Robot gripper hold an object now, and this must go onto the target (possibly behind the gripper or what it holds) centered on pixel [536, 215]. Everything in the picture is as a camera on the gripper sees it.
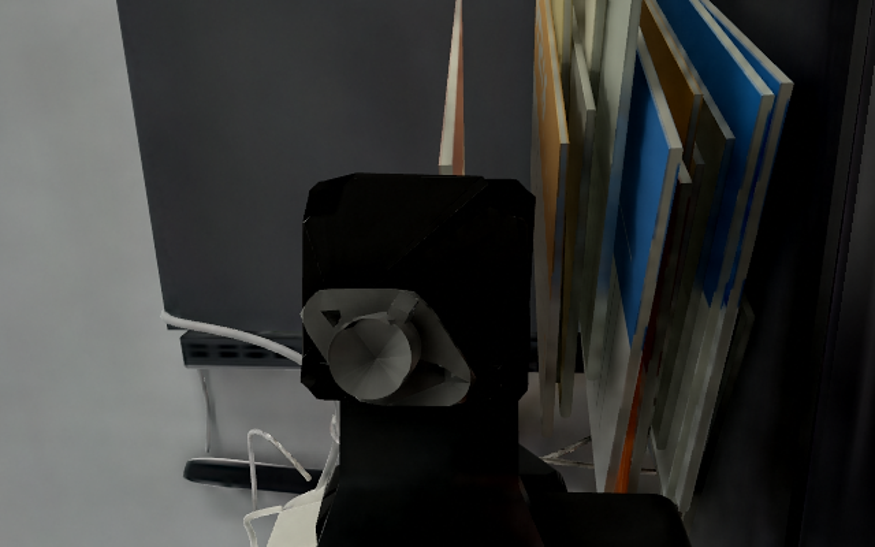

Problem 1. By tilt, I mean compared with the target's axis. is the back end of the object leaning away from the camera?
no
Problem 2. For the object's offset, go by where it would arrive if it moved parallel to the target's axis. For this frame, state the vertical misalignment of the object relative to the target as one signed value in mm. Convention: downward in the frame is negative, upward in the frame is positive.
-13.2 mm
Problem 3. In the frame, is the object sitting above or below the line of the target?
Below
